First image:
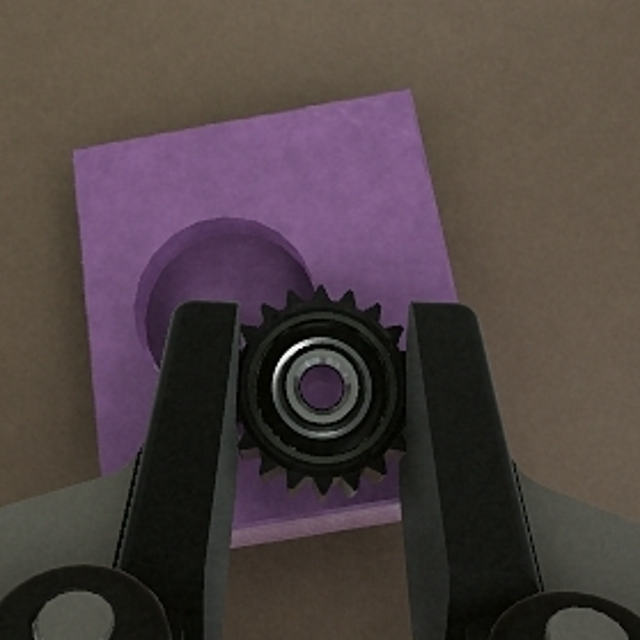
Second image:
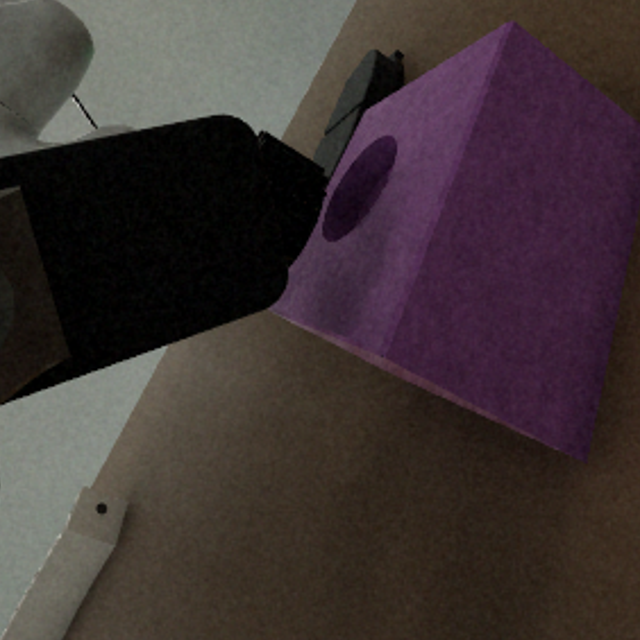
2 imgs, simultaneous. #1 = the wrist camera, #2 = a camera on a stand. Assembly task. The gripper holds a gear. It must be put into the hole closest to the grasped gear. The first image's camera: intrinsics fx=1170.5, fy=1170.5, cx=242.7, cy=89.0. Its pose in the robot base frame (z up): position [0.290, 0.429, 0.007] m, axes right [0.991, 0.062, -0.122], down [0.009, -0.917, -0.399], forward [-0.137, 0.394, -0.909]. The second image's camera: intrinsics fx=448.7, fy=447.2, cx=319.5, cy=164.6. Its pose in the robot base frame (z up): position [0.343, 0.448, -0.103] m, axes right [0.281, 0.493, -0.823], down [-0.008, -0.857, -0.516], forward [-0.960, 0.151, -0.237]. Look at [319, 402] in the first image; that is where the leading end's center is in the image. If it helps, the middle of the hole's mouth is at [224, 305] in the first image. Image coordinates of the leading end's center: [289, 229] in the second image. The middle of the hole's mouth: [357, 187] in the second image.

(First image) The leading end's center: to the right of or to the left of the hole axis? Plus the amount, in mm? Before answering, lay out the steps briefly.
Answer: Leading end at [319, 402], hole at [224, 305]
Gap along the axis ≈ 10.2 mm
Pushed straight in, it lands at [325, 416]
Its miss has a component of 99.7 px right
Scale that way ≈ 8.55 px/mm
Offset = 99.7 / 8.55 = 11.7 mm
Answer: 11.7 mm right
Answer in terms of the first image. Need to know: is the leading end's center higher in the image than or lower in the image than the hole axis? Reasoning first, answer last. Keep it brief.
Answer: Leading end at [319, 402], hole at [224, 305]
Gap along the axis ≈ 10.2 mm
Pushed straight in, it lands at [325, 416]
Its miss has a component of 113.3 px toward the bottom of the picture
Scale that way ≈ 8.66 px/mm
Offset = 113.3 / 8.66 = 13.1 mm
Answer: lower
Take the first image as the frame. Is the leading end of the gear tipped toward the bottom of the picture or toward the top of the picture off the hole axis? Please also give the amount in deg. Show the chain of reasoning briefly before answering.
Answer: Leading end at [319, 402]
10 mm back along its center line: [321, 387]
If it were straight, that would be at [313, 386]
The difference has a component of 1.1 px toward the bottom of the picture
At about 10.39 px/mm, that's 1.1 / 10.39 = 0.1 mm
Its back end leans asin(0.1 / 10) = 1° that way, so its leading end points toward the top of the picture
Answer: 1° up
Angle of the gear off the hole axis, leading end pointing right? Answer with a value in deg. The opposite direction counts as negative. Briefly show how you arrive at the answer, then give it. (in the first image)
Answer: Leading end at [319, 402]
10 mm back along its center line: [321, 387]
If it were straight, that would be at [313, 386]
The difference has a component of 8.6 px right
At about 10.2 px/mm, that's 8.6 / 10.2 = 0.8 mm
Its back end leans asin(0.8 / 10) = 5° that way, so its leading end points left
Answer: -5
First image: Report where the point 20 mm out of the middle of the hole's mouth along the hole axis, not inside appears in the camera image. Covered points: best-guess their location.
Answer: [197, 260]
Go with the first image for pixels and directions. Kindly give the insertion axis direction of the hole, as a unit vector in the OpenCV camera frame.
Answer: [0.12, 0.40, 0.91]
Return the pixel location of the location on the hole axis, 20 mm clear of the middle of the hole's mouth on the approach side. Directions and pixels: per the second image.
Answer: [261, 127]
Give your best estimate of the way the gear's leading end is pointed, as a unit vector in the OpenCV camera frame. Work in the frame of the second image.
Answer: [0.80, 0.51, 0.32]
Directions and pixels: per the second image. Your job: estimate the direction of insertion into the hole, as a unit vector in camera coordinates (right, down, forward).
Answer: [0.82, 0.52, 0.24]
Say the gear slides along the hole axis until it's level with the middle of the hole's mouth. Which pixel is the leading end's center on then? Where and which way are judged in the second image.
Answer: [347, 262]
